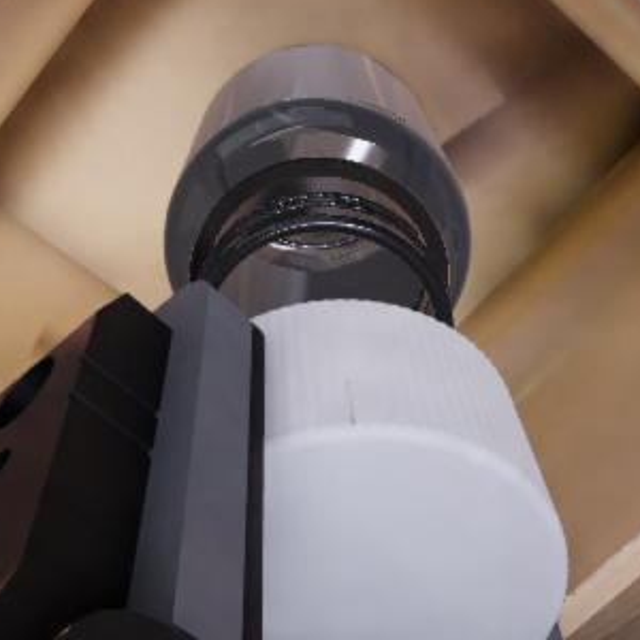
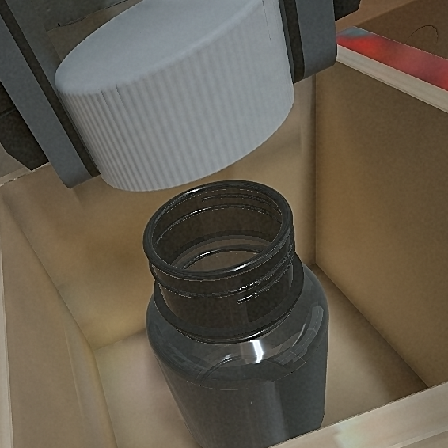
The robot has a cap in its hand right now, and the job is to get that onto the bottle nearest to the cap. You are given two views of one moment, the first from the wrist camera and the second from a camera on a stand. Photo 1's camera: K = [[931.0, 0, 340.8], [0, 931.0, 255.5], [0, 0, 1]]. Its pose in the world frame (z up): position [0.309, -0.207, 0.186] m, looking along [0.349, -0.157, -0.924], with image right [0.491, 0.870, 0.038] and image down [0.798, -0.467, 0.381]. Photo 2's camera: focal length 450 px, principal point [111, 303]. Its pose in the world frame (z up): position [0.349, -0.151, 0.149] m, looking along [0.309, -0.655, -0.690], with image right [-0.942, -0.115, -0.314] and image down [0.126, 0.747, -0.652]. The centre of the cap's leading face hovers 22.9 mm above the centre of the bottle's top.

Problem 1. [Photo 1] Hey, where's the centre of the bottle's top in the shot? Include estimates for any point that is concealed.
[322, 343]
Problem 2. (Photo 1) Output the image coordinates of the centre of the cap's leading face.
[334, 456]
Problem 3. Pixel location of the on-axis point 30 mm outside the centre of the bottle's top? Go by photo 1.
[328, 495]
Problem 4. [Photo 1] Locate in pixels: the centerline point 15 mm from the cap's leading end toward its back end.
[348, 573]
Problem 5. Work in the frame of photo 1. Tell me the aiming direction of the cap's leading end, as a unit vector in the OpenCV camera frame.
[-0.09, -0.47, 0.88]
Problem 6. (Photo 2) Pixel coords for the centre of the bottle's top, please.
[213, 222]
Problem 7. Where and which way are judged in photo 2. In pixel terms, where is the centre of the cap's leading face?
[188, 128]
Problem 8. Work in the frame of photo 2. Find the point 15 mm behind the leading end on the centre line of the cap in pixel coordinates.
[160, 46]
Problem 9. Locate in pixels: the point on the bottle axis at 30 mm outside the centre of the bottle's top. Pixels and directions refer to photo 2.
[185, 88]
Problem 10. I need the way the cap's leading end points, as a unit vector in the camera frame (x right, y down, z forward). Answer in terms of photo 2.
[0.42, 0.64, 0.64]
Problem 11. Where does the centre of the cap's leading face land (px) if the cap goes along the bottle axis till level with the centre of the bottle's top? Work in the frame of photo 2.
[209, 224]
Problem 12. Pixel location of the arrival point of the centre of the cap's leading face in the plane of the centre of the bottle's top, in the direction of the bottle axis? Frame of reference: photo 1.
[328, 347]
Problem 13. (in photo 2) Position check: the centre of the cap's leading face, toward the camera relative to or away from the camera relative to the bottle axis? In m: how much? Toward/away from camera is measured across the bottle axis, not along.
Toward, 0.0003 m
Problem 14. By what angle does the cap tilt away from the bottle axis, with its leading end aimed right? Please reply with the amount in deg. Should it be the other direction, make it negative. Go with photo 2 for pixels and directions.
7
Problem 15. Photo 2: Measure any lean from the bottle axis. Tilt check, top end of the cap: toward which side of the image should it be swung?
Right
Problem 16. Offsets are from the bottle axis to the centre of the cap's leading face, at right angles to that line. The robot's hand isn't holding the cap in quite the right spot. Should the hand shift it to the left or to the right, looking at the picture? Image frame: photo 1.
It should shift it to the left.
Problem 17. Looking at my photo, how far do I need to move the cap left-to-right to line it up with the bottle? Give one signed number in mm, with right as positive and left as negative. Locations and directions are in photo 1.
-0.7 mm
